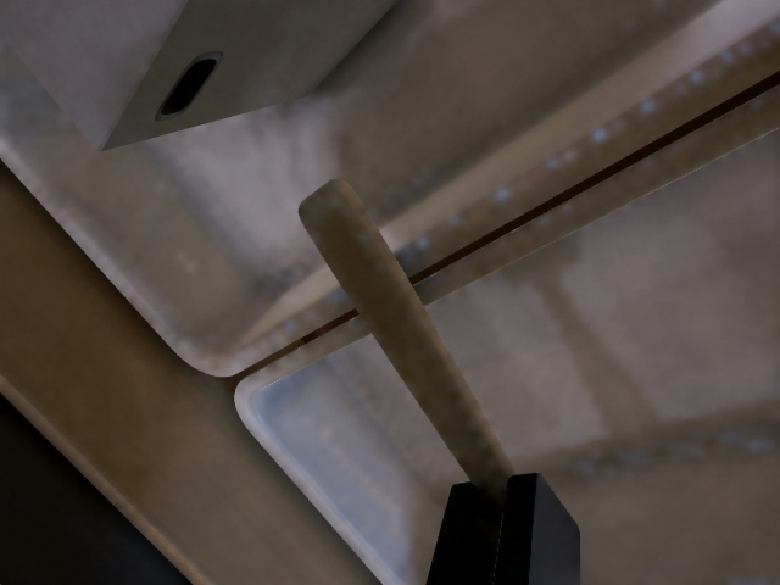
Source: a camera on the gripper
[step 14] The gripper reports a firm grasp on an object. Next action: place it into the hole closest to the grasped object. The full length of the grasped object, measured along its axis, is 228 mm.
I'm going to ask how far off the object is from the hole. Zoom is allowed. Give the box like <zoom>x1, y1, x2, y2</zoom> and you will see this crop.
<zoom>100, 0, 560, 460</zoom>
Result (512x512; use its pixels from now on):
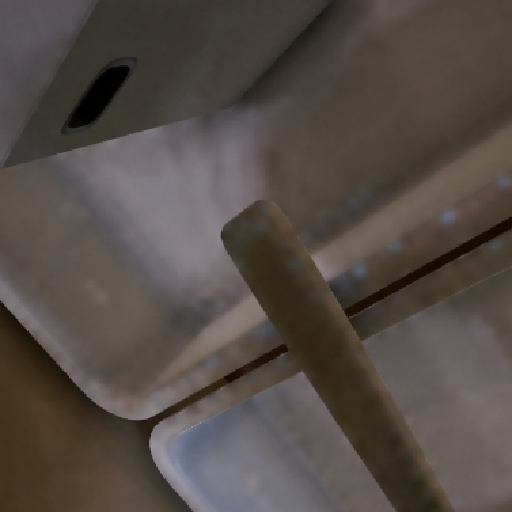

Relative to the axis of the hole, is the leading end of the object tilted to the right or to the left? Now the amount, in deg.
5° right

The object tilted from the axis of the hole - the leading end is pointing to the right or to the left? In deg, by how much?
5° right

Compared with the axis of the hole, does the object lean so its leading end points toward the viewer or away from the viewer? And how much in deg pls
2° away

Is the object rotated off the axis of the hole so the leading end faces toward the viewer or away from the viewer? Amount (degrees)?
2° away

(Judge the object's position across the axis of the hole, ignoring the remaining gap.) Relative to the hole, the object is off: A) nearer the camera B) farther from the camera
A

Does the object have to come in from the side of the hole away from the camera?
No
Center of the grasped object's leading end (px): (241, 212)
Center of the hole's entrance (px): (98, 98)
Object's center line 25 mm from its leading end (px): (310, 324)
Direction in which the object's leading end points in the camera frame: [-0.51, -0.84, -0.16]
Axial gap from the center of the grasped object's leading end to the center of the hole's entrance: 31.3 mm
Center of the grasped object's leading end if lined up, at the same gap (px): (206, 239)
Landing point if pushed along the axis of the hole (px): (131, 63)
